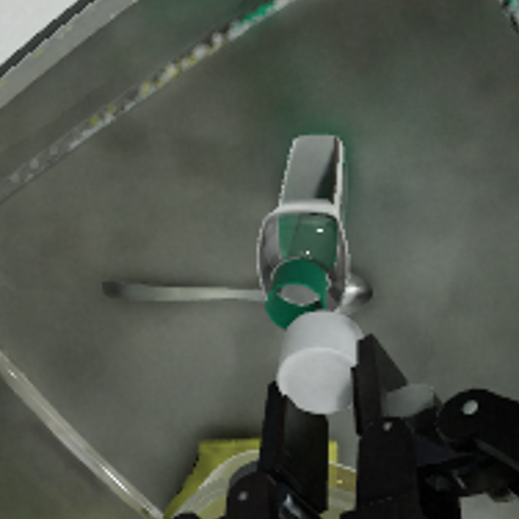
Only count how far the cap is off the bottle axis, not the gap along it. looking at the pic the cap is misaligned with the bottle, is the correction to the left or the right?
to the left
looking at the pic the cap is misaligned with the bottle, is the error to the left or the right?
to the right
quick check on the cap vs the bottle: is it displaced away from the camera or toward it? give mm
toward the camera, 8.0 mm
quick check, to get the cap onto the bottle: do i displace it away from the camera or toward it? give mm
away from the camera, 8.0 mm
